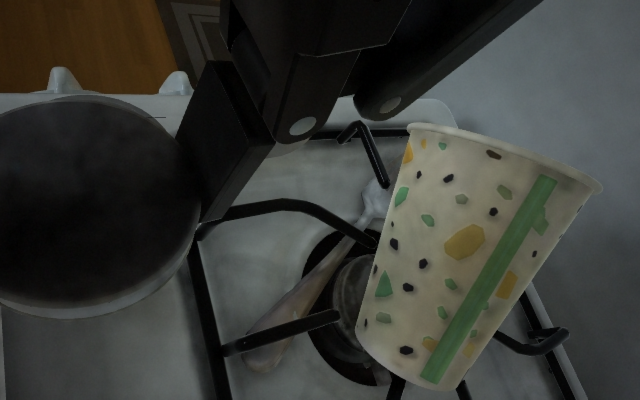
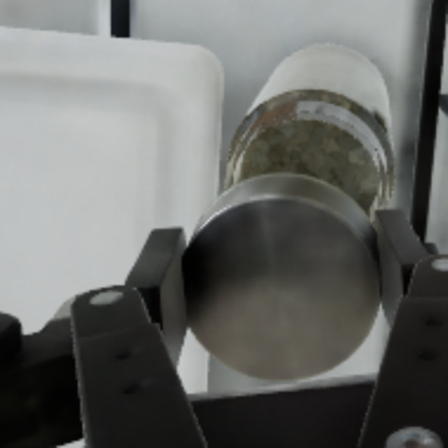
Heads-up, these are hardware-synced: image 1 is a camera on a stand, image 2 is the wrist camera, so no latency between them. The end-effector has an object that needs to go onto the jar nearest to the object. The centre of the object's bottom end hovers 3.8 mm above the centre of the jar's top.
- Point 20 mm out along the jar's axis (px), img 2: (298, 225)
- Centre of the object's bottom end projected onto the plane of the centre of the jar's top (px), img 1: (90, 222)
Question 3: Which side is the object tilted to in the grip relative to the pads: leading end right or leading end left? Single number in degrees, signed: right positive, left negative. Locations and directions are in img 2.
+8
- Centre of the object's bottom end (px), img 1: (89, 216)
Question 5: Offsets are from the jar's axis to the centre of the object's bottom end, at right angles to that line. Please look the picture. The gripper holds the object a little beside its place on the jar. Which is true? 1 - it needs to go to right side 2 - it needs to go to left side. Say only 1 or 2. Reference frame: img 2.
1
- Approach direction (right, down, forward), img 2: [0.01, -0.21, 0.98]
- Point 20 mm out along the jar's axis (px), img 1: (92, 111)
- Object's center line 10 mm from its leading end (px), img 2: (280, 283)
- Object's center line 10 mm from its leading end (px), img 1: (86, 199)
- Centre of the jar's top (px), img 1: (97, 158)
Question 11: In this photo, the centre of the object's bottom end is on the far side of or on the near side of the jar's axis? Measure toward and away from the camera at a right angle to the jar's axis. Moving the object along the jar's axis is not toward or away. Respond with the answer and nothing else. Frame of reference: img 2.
Far side
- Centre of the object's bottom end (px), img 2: (286, 264)
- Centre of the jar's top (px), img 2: (306, 191)
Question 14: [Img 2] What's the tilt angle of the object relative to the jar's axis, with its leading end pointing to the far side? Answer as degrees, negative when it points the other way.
0
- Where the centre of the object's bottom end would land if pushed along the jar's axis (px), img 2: (287, 256)
